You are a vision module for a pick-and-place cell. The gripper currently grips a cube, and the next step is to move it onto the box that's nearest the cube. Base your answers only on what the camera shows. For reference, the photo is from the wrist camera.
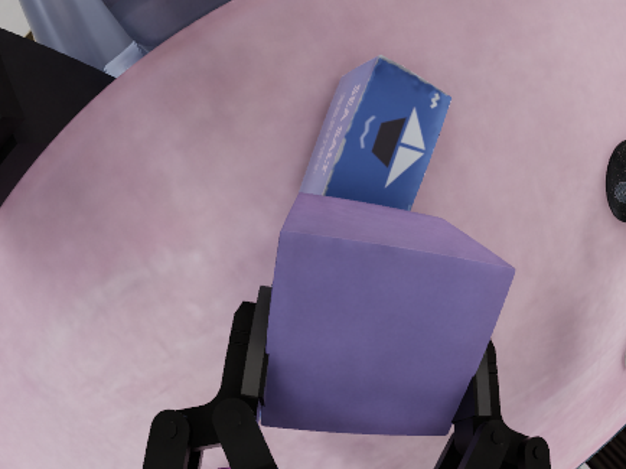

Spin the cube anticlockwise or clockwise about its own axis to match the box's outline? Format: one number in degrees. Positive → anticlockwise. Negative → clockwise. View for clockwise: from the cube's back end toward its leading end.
-7

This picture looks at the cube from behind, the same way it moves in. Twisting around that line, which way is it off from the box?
Counterclockwise.

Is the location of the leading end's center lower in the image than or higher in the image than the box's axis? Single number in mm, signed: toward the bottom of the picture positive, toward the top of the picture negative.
1.9

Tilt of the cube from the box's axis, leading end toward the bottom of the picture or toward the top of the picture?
up

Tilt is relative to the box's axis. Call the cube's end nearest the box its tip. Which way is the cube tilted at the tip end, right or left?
Right
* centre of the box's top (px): (344, 264)
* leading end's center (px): (356, 274)
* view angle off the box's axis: 21°
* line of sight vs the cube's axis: 22°
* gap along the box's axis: 10.2 mm
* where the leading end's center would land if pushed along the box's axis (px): (352, 267)
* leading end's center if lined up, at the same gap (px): (349, 270)
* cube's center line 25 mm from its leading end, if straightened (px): (370, 292)
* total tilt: 8°
